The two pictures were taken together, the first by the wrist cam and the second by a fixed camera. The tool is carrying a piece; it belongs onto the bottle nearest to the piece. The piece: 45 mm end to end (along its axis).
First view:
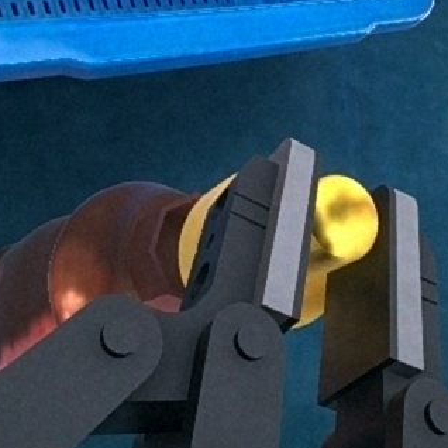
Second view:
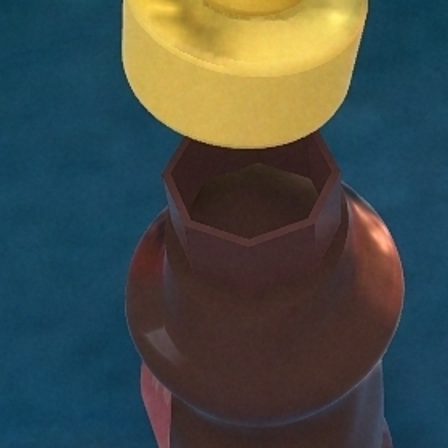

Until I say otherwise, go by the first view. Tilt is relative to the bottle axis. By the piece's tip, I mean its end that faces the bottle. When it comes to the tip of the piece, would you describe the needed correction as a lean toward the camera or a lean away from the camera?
Toward
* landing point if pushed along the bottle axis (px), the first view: [207, 271]
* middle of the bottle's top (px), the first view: [201, 249]
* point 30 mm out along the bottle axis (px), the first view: [266, 221]
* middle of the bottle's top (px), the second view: [251, 171]
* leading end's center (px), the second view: [236, 66]
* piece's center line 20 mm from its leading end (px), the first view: [285, 240]
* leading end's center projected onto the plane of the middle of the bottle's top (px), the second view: [245, 145]
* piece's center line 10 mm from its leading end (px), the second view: [243, 18]
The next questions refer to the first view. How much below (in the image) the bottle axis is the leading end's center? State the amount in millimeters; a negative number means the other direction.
5.7
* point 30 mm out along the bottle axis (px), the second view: [237, 45]
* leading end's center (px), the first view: [248, 255]
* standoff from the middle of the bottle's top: 19.4 mm
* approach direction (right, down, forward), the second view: [0.04, 0.50, 0.86]
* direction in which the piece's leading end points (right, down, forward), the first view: [-0.45, 0.37, 0.81]
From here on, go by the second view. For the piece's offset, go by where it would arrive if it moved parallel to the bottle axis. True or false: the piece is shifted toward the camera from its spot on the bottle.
False
